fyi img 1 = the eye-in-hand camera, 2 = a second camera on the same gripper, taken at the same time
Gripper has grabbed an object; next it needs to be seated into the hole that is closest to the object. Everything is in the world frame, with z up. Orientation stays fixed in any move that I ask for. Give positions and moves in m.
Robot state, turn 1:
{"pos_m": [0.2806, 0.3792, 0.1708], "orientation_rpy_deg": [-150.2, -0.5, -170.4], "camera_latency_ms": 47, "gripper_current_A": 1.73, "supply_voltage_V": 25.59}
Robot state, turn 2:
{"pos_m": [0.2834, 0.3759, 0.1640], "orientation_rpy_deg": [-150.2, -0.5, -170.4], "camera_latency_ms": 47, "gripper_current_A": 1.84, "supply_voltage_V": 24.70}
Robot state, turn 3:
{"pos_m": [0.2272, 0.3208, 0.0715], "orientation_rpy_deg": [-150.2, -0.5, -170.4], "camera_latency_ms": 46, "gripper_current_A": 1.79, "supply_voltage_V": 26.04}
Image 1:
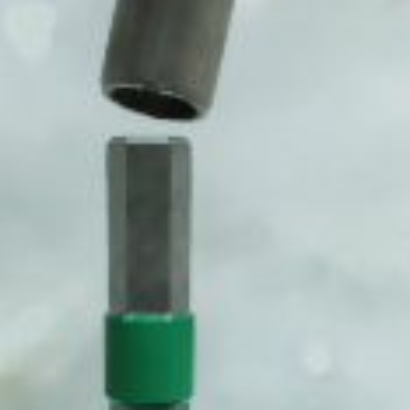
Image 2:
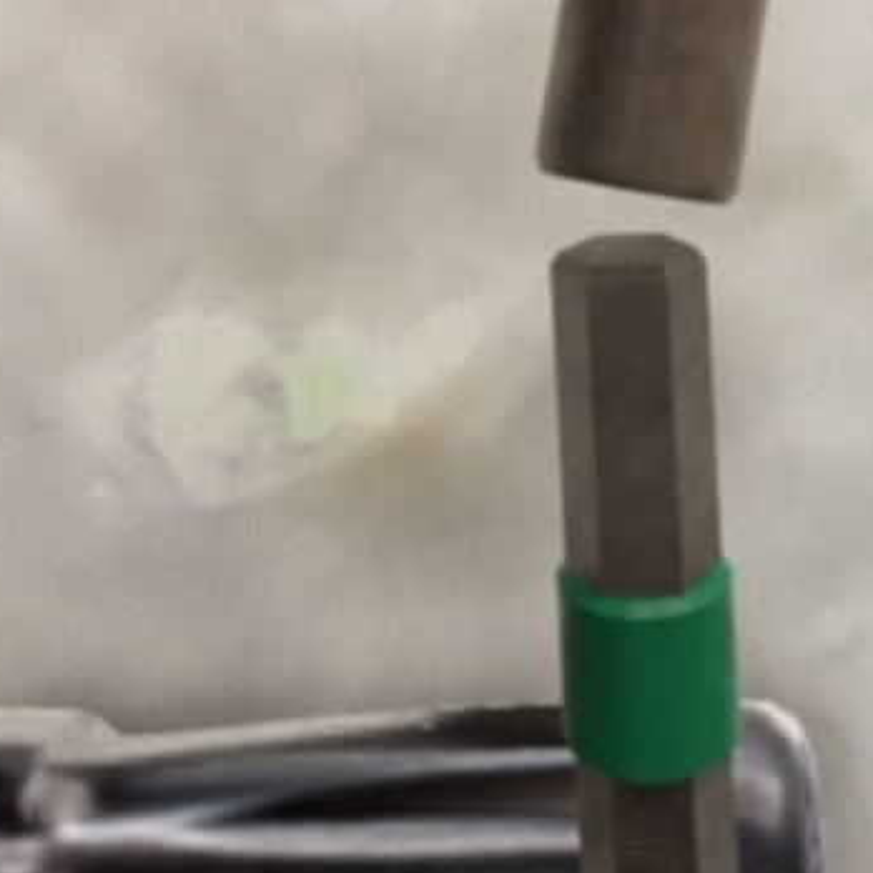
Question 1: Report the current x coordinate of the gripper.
0.2272
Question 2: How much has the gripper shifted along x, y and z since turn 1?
[-0.0534, -0.0584, -0.0993]
